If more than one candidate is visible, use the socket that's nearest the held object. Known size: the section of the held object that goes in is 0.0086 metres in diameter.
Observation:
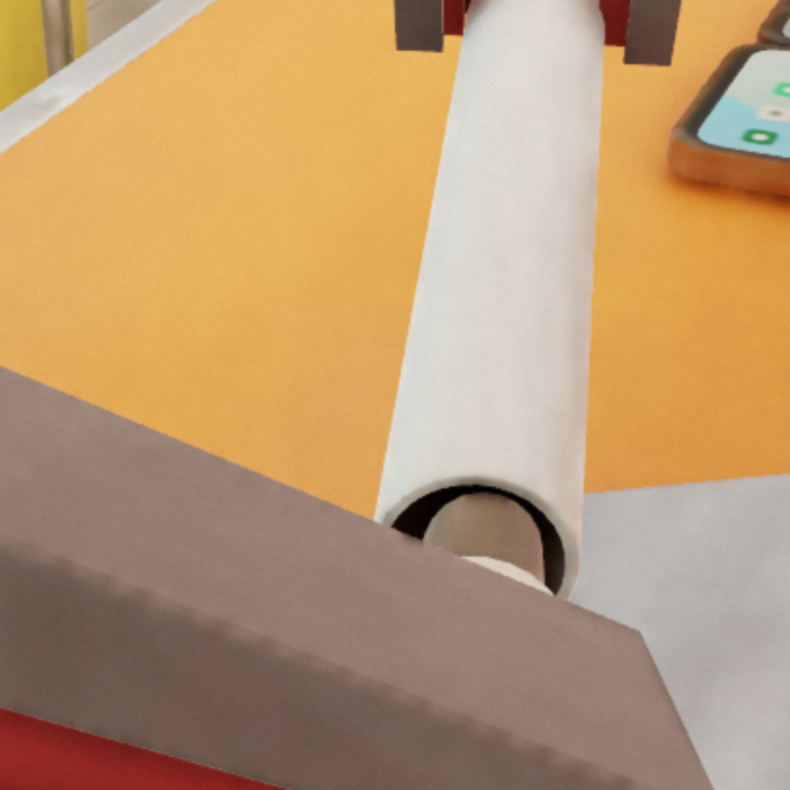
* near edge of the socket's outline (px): (482, 486)
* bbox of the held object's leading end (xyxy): [422, 489, 542, 606]
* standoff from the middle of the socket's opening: 3 mm
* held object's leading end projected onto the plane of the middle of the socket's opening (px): (485, 526)
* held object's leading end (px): (482, 548)
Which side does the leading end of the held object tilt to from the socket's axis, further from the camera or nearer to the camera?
further
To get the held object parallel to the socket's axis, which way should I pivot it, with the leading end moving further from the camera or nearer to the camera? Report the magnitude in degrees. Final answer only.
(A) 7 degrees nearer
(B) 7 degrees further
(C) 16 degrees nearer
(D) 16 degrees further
C
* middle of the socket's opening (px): (473, 565)
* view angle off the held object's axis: 19 degrees
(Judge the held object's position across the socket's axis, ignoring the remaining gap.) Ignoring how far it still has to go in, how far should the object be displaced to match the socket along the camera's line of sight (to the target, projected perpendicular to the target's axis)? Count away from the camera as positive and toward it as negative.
+3 mm
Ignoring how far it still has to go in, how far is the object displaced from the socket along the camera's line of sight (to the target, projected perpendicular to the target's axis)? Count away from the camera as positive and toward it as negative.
-3 mm
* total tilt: 16 degrees
